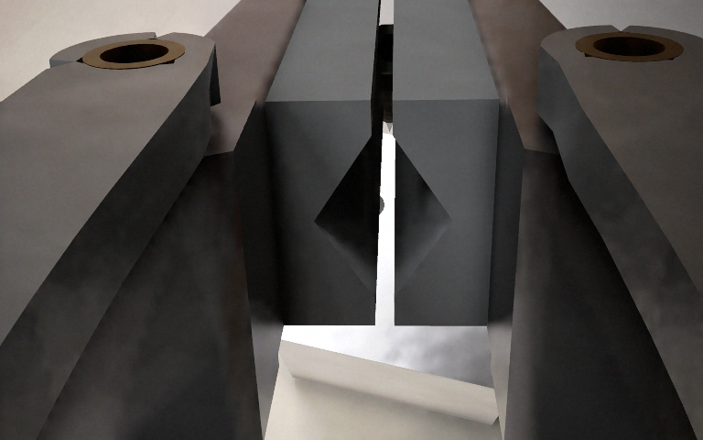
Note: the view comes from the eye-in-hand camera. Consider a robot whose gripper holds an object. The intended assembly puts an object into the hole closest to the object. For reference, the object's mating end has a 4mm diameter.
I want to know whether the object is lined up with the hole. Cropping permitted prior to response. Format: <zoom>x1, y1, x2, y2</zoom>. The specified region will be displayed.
<zoom>210, 0, 520, 310</zoom>
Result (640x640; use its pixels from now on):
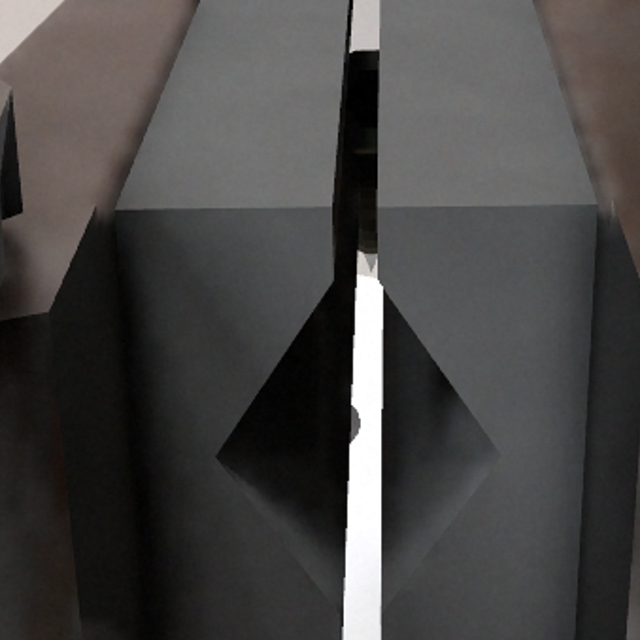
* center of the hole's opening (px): [333, 423]
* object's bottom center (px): [371, 273]
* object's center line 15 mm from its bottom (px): [370, 185]
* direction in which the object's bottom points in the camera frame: [0.05, 0.32, 0.95]
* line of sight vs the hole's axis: 23°
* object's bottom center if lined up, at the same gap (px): [322, 277]
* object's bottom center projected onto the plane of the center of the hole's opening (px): [374, 419]

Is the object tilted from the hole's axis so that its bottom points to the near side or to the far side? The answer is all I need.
far side

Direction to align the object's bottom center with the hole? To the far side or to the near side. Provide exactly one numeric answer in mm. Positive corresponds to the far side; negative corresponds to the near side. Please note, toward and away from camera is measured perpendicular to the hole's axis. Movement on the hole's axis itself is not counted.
0
